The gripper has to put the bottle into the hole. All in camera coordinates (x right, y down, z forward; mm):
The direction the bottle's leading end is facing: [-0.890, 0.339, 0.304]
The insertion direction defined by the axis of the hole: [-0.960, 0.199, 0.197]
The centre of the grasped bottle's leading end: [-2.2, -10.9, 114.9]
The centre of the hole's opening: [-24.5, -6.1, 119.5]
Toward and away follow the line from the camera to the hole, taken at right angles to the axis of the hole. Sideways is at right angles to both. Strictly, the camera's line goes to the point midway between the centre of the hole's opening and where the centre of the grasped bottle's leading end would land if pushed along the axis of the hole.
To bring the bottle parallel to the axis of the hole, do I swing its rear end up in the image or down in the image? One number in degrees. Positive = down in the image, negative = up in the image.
9

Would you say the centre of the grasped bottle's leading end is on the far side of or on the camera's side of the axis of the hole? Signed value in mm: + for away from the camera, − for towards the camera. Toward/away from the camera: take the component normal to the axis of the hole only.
0.1

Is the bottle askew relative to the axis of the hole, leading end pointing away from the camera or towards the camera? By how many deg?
away, 6 degrees
